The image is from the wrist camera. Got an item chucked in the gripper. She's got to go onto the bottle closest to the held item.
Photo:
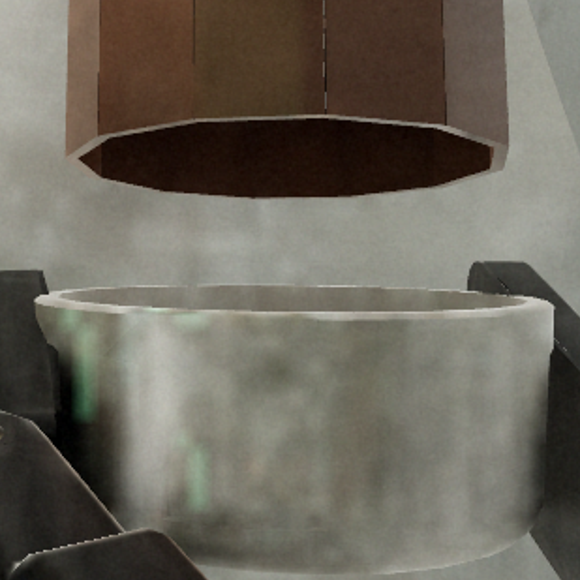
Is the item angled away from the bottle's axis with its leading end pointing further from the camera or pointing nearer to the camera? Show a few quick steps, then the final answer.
If it were straight, the item would be seen about 85° from end-on
It's seen about 93° from end-on
Its back end leans 93 - 85 = 8° further from the camera, so its leading end points nearer to the camera
Final answer: Nearer
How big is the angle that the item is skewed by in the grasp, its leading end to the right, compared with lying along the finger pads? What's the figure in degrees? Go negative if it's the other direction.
1
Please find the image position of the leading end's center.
(285, 296)
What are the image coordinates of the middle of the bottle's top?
(281, 165)
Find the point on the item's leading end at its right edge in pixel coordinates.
(550, 299)
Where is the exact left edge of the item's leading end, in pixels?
(36, 293)
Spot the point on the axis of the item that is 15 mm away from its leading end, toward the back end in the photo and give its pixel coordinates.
(286, 437)
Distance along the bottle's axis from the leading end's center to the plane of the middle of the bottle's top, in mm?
14.4 mm
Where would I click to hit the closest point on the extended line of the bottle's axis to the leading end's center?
(282, 296)
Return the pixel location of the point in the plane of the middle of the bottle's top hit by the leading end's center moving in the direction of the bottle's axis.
(284, 165)
